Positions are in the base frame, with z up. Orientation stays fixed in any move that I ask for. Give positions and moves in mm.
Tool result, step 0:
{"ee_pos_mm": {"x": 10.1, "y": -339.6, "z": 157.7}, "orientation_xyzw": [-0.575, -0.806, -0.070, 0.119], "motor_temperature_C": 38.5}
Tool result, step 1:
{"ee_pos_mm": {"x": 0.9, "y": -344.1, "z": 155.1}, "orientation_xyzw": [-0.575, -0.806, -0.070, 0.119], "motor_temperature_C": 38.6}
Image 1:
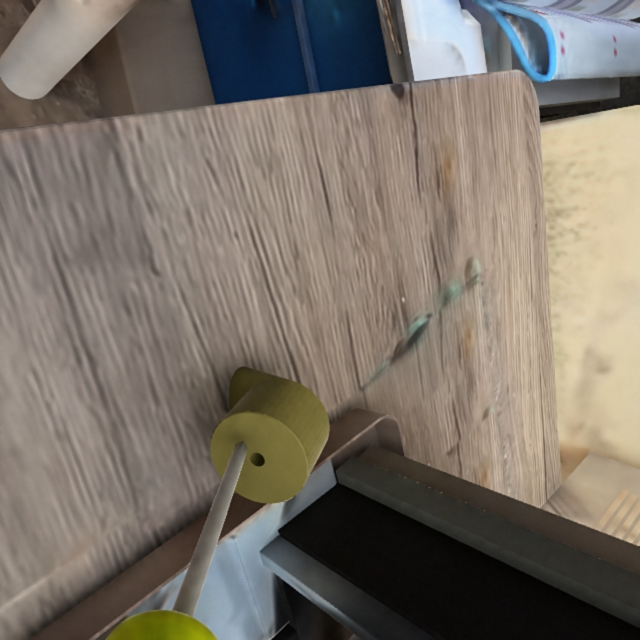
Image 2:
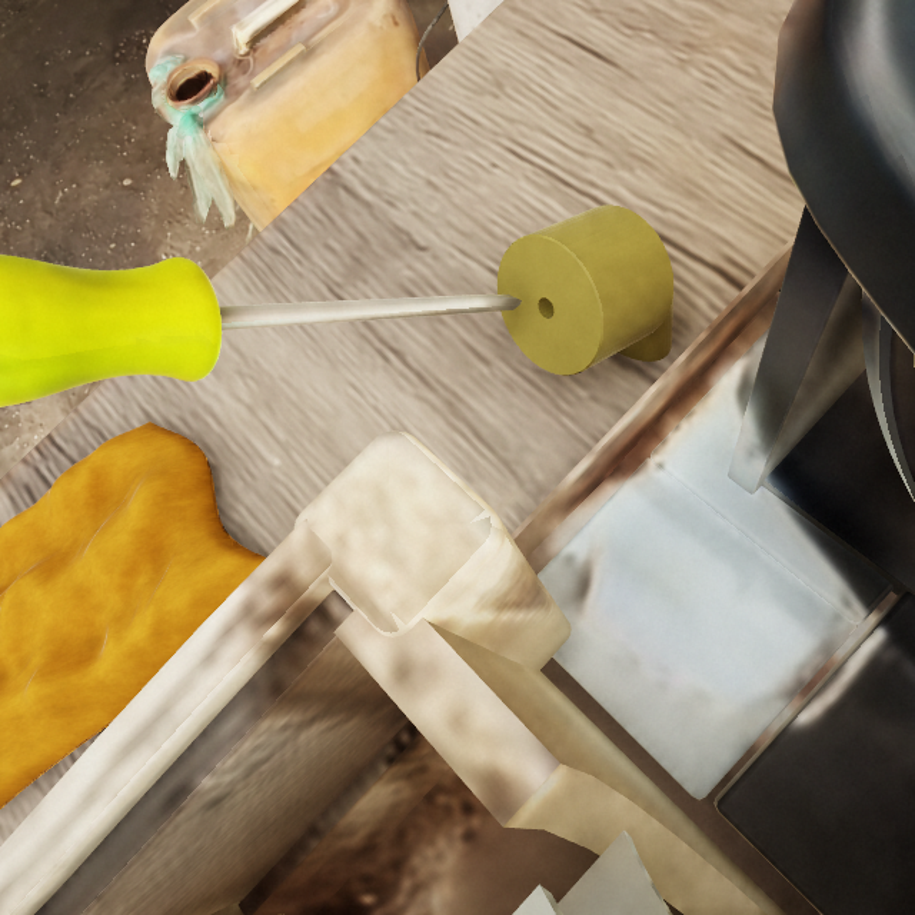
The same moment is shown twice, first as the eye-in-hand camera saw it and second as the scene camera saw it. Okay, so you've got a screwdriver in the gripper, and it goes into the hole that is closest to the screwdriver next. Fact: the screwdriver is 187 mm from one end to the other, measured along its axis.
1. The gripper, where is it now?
{"x": 0.9, "y": -344.1, "z": 155.1}
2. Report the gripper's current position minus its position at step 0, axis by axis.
{"x": -9.2, "y": -4.5, "z": -2.6}
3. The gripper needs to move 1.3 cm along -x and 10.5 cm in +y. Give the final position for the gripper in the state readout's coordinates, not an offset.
{"x": -12.1, "y": -239.1, "z": 155.1}
